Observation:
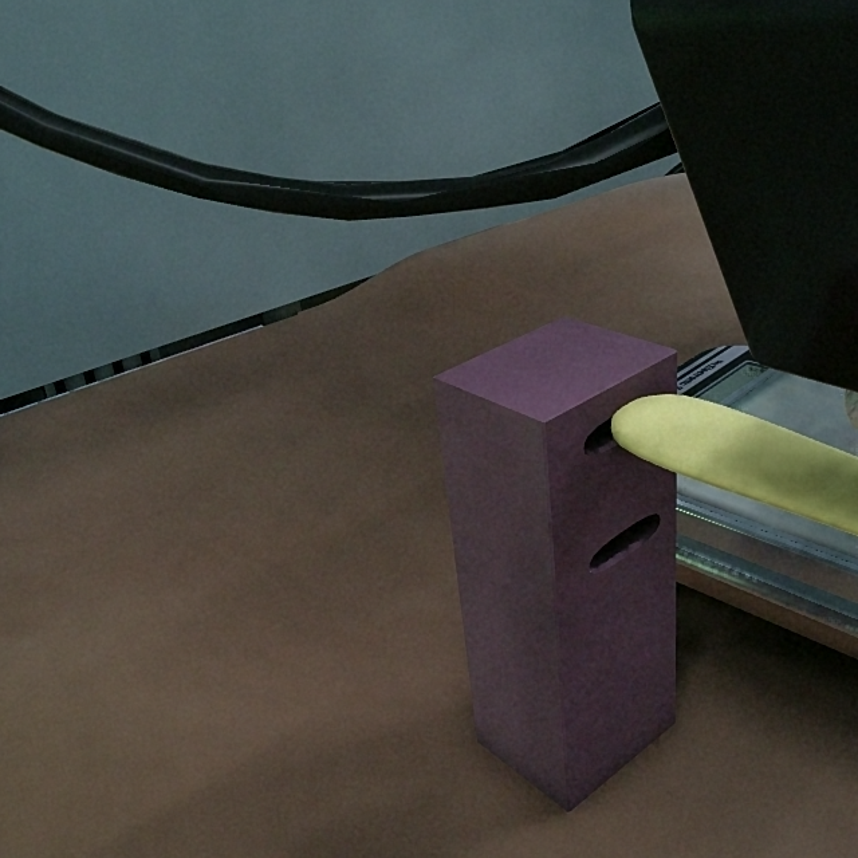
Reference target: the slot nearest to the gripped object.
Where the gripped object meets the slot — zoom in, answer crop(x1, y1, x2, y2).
crop(438, 200, 858, 620)
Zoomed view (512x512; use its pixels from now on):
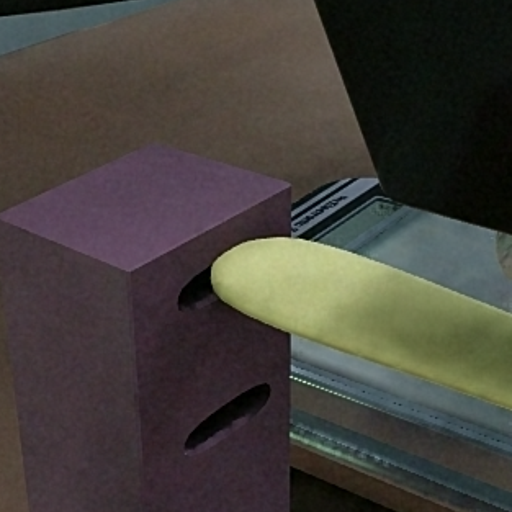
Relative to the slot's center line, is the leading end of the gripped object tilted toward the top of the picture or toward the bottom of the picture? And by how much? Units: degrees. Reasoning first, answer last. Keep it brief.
Leading end at (226, 256)
50 mm back along its center line: (502, 360)
If it were straight, that would be at (502, 357)
The difference has a component of 2.4 px toward the bottom of the picture
At about 7.16 px/mm, that's 2.4 / 7.16 = 0.3 mm
Its tail end leans asin(0.3 / 50) = 0° that way
Answer: 0°
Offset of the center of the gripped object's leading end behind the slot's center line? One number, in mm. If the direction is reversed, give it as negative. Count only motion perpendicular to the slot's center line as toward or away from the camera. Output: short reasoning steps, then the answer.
Leading end at (226, 256), slot at (225, 275)
Gap along the axis ≈ 0.1 mm
Pushed straight in, it lands at (225, 256)
Its miss has a component of 6.9 px toward the viewer
Scale that way ≈ 3.45 px/mm
Offset = 6.9 / 3.45 = 2.0 mm
Answer: -2.0
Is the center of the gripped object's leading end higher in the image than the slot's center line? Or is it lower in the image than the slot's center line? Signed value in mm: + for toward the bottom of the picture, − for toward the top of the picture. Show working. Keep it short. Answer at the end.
Leading end at (226, 256), slot at (225, 275)
Gap along the axis ≈ 0.1 mm
Pushed straight in, it lands at (225, 256)
Its miss has a component of 18.7 px toward the top of the picture
Scale that way ≈ 5.89 px/mm
Offset = 18.7 / 5.89 = 3.2 mm
Answer: -3.2
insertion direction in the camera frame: [-0.64, -0.30, 0.71]
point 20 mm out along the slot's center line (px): (322, 313)
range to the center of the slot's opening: 21.1 cm
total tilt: 0°
